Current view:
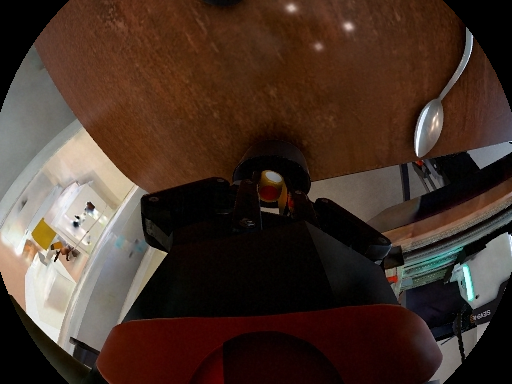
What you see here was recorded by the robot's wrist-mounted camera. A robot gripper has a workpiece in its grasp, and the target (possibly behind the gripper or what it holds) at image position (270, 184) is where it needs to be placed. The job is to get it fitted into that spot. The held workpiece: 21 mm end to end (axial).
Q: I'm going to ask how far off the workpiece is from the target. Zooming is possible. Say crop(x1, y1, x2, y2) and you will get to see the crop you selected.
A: crop(200, 80, 350, 230)
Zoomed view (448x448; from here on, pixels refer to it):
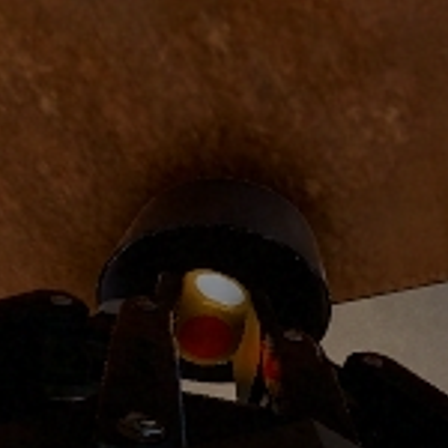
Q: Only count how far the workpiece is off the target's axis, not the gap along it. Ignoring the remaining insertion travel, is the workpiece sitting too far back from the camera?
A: No.
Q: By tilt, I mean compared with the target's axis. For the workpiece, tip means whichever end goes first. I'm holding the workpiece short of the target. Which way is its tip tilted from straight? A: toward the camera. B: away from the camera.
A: B
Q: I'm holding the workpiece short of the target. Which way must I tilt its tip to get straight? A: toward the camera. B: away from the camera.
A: A
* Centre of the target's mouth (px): (211, 313)
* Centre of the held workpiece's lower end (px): (209, 298)
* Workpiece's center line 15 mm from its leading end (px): (207, 324)
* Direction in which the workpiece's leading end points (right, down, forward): [0.10, -0.56, 0.82]
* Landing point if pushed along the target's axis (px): (214, 269)
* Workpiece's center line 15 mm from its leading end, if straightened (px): (202, 333)
